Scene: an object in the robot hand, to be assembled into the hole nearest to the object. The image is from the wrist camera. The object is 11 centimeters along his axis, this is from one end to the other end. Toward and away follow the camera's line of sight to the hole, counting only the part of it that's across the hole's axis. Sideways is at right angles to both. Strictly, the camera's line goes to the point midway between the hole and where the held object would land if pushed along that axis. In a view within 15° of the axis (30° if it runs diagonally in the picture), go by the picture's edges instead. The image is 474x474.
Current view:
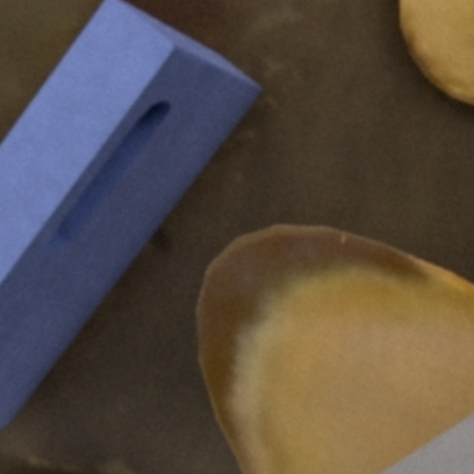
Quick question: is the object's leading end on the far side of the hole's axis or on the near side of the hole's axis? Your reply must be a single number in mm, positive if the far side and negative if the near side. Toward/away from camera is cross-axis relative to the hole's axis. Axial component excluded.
-8.9
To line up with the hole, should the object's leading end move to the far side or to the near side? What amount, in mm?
8.9 mm to the far side
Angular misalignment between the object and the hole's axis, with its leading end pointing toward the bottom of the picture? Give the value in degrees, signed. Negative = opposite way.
-6
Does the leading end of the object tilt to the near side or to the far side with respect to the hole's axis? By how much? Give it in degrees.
4 deg to the near side
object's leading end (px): [223, 251]
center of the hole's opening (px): [107, 178]
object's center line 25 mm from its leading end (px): [306, 339]
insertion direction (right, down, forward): [-0.77, -0.61, 0.18]
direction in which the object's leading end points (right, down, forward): [-0.70, -0.70, 0.13]
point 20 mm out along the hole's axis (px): [170, 233]
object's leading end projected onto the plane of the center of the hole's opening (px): [110, 155]
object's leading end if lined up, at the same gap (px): [214, 270]
